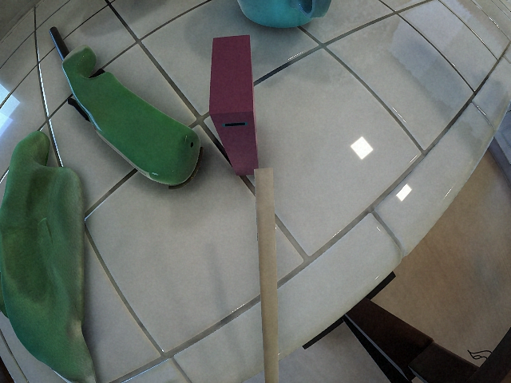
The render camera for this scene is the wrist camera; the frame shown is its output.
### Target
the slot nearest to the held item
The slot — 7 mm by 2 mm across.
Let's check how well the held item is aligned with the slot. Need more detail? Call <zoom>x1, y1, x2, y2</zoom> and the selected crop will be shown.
<zoom>200, 110, 370, 280</zoom>
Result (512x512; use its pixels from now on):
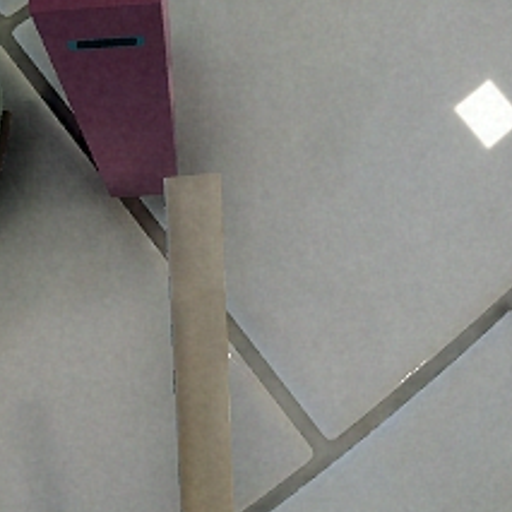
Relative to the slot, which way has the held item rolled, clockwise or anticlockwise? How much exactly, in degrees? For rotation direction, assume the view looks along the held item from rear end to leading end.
0 degrees
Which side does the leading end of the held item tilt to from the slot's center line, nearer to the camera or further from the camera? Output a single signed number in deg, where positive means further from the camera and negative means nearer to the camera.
-16
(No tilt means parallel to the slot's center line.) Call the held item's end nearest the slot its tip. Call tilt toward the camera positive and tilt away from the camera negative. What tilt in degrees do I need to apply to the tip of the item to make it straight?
-16°
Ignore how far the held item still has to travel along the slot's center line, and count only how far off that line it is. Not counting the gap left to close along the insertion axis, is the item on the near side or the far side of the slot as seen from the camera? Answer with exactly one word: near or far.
far
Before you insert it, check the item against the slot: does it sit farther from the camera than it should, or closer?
Farther
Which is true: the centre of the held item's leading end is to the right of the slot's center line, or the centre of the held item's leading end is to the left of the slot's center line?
Right
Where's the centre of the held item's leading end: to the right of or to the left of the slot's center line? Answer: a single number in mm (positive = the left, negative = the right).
-8.9
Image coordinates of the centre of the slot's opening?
(106, 43)
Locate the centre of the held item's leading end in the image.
(191, 174)
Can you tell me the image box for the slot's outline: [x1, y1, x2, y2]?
[73, 37, 137, 49]
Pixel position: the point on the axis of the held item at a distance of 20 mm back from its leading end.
(199, 351)
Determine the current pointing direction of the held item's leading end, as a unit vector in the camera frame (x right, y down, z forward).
[-0.05, -1.00, -0.08]
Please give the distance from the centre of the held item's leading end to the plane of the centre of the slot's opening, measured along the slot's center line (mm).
14.5
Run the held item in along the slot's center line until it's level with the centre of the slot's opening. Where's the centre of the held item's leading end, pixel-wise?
(184, 56)
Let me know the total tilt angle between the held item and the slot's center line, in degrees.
16
